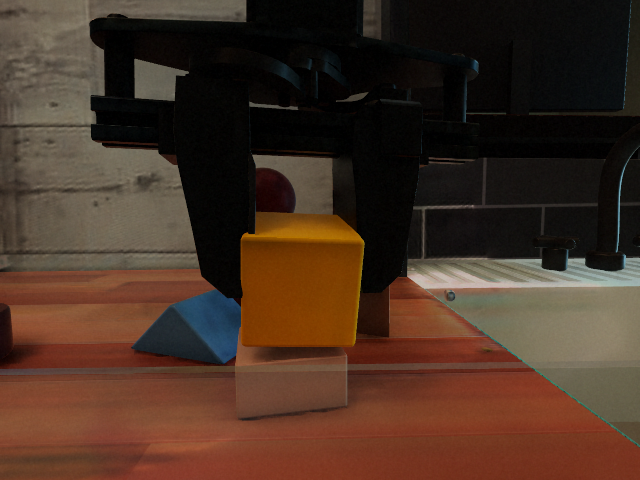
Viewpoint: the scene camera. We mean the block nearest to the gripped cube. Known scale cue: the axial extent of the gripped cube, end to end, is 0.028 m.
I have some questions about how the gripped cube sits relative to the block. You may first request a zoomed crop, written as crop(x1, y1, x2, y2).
crop(140, 200, 400, 460)
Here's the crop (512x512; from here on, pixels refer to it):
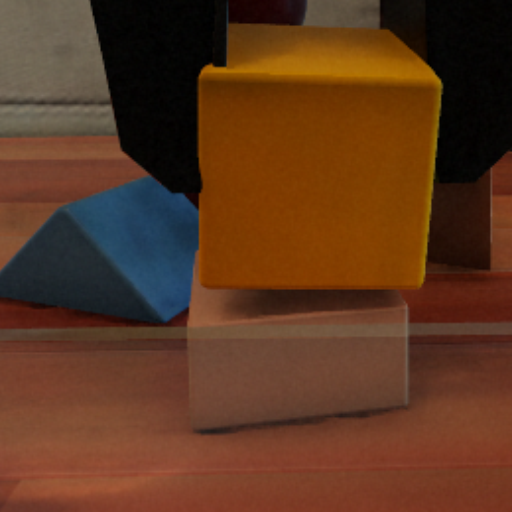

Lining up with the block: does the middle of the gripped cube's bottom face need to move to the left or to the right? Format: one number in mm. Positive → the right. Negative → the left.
-2.9

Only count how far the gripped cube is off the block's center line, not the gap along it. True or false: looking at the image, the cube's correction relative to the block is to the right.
False

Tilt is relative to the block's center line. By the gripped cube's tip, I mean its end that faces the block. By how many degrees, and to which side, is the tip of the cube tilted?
3° to the left

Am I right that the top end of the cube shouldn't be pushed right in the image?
Yes

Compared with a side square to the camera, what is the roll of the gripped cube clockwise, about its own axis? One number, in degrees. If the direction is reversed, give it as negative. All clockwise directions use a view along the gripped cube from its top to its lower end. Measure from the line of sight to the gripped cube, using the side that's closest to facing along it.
-3

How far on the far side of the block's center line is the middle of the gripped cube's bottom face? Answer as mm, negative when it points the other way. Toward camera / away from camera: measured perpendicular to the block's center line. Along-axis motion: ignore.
-1.4

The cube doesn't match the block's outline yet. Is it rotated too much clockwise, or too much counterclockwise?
It's rotated too much clockwise.

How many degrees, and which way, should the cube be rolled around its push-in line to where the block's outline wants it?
5° counterclockwise.

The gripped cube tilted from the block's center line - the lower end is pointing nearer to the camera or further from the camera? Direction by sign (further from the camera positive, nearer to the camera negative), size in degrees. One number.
+11

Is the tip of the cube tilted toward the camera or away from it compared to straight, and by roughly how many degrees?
Away from the camera, 11°
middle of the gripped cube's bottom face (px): [310, 237]
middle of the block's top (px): [290, 273]
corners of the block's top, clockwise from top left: [194, 248], [366, 237], [410, 305], [185, 324]
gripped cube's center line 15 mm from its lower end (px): [314, 139]
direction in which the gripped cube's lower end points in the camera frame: [-0.06, 0.96, 0.27]
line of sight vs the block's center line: 69 deg
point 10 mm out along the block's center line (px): [289, 207]
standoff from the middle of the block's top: 5.8 mm
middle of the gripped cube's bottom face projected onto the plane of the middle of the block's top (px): [310, 276]
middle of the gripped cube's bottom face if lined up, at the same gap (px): [289, 235]
